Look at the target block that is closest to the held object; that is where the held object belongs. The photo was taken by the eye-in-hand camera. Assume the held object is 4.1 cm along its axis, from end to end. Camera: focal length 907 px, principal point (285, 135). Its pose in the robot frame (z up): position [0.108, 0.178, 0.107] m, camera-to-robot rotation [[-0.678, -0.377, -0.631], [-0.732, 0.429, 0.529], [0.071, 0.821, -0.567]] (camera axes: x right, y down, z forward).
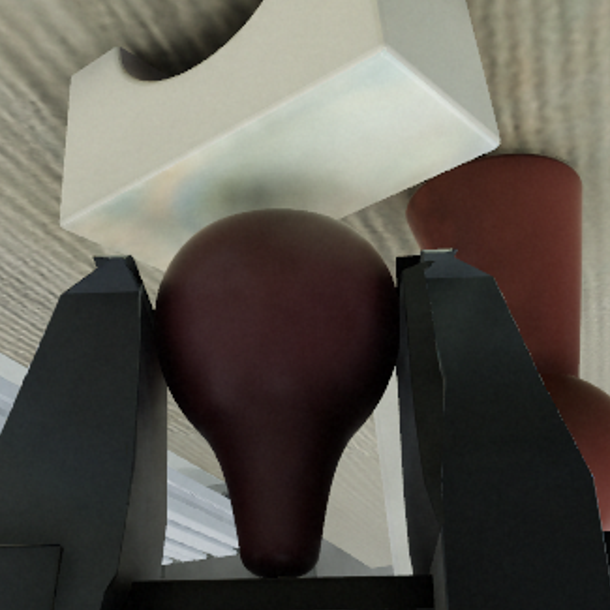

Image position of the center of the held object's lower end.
(277, 266)

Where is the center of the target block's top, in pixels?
(272, 190)

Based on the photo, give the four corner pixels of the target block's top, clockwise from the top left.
(54, 229), (386, 48), (505, 148), (193, 287)

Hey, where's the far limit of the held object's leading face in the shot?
(280, 319)

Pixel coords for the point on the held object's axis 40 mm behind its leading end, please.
(280, 570)

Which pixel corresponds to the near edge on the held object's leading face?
(273, 204)

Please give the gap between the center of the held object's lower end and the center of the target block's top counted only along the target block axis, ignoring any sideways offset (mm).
10.7 mm

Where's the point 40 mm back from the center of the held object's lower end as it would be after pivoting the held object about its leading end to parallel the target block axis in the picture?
(299, 578)

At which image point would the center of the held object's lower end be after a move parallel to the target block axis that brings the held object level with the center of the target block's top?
(272, 201)

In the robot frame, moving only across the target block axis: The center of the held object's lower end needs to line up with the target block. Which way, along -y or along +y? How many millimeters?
-y, 2.1 mm

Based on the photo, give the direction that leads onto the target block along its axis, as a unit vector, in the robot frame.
[0.00, 0.00, -1.00]

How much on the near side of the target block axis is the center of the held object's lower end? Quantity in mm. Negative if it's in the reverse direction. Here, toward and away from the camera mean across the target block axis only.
-3.1

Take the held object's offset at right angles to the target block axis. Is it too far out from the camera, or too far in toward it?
Too far out from the camera, 3.1 mm.

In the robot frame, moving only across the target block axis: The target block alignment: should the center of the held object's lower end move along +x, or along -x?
+x

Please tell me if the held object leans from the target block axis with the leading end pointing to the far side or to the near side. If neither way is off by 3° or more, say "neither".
Far side

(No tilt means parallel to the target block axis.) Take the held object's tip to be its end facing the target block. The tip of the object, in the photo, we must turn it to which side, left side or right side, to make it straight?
left

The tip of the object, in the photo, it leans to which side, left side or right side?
right

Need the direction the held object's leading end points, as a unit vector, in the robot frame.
[-0.12, 0.03, -0.99]

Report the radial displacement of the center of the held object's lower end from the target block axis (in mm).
3.1 mm
